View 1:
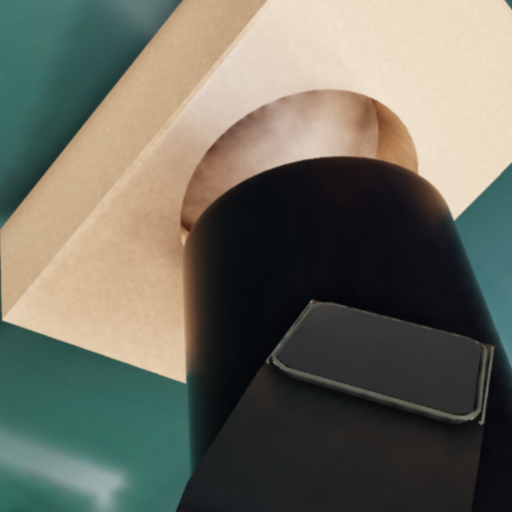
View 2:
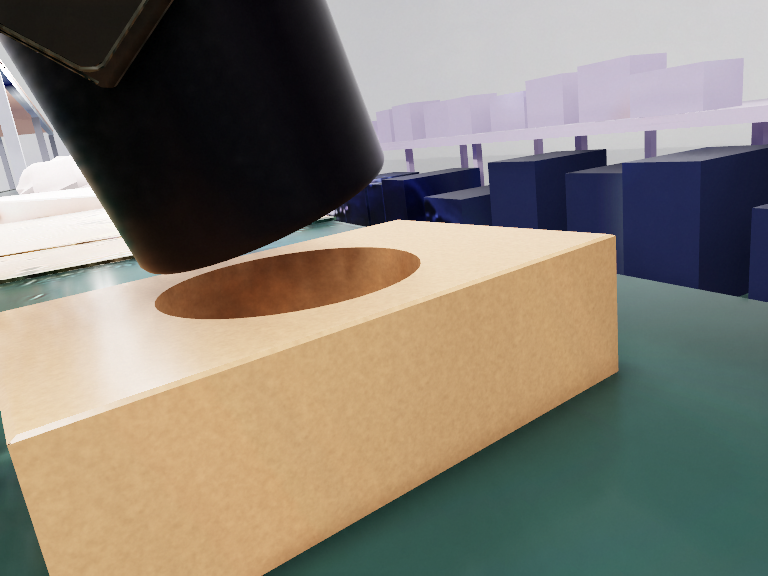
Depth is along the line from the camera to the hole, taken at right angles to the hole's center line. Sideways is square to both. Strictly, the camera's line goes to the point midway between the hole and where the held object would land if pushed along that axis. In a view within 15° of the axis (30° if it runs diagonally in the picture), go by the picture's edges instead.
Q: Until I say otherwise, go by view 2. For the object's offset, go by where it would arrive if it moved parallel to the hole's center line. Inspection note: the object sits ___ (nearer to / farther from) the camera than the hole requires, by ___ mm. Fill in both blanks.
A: Farther from, 1.3 mm

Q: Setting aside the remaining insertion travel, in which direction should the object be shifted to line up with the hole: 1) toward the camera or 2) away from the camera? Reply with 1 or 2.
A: 1

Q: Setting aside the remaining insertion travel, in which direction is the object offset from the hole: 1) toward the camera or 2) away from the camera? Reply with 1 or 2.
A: 2

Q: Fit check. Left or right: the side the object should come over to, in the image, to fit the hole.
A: Right

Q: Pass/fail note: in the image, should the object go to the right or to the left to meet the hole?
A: To the right

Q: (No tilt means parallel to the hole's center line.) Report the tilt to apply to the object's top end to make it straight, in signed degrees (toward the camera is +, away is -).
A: -8.4°

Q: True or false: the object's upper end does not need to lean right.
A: false

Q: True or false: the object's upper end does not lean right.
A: true

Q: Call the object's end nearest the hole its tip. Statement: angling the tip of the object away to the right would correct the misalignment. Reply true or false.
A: false
